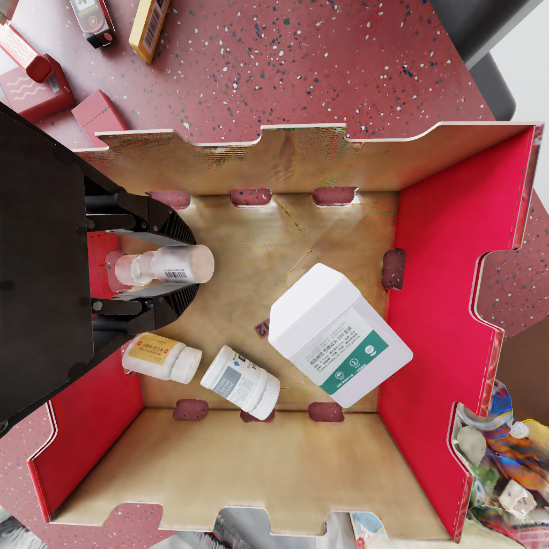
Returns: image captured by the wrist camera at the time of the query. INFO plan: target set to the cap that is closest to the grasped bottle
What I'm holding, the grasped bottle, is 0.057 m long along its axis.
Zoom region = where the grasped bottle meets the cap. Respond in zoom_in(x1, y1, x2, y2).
zoom_in(90, 200, 240, 350)
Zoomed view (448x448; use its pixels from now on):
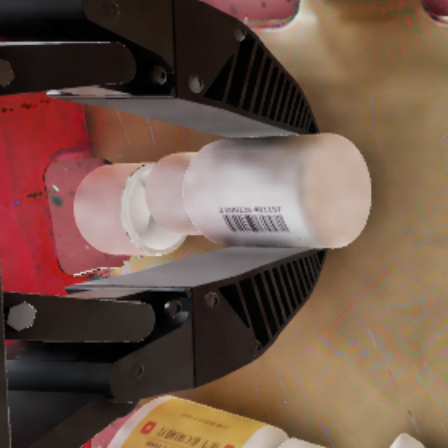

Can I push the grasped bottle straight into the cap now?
No. Tilt the grasped bottle's tail end 12° farther from the camera, pivoting on its leading end. Shift the grasped bottle 4.7 mm down in the image and 3.0 mm farther from the camera. Then slide it straight in.

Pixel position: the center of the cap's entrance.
(160, 208)

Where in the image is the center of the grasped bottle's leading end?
(185, 193)

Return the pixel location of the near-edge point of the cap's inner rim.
(125, 210)

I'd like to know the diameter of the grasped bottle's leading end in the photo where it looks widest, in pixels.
82 px

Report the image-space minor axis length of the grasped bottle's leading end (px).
74 px

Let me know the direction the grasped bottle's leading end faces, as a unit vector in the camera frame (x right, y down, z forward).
[-0.97, 0.00, 0.24]

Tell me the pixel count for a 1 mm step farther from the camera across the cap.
2.4

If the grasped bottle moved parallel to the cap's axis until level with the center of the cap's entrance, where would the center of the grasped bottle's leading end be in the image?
(152, 194)

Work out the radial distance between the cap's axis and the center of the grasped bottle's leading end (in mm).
5.6 mm
